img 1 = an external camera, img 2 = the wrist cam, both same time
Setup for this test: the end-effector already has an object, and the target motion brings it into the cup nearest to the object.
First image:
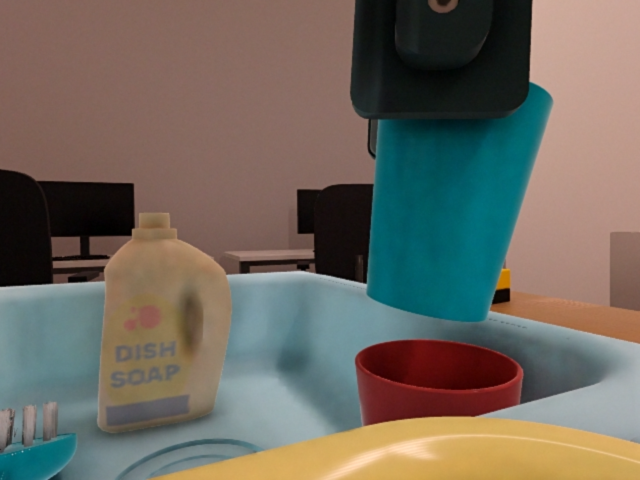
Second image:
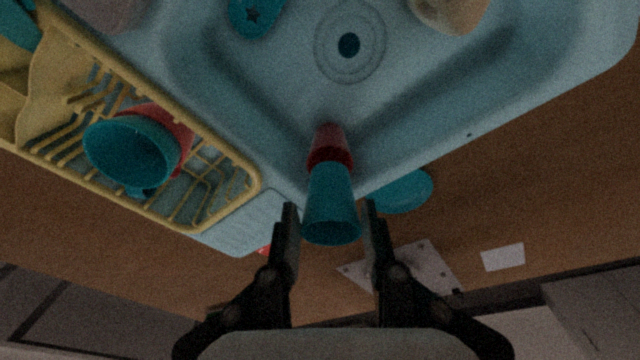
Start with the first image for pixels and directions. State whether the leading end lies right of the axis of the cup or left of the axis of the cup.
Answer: Left
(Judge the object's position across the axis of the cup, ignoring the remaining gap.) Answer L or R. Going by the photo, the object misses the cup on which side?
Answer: L
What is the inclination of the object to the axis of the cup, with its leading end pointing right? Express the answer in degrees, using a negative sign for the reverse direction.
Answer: -10
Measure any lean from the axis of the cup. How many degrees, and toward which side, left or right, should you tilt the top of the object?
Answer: 10 degrees, left
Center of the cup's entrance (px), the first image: (434, 360)
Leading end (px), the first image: (424, 304)
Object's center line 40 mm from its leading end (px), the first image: (451, 153)
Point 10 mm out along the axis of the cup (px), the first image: (434, 322)
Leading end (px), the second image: (329, 173)
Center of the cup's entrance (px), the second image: (329, 165)
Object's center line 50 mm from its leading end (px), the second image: (330, 229)
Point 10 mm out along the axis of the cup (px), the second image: (329, 172)
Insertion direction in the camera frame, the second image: [0.03, -0.66, 0.75]
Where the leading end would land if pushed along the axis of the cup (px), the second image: (329, 163)
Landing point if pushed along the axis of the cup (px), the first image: (424, 359)
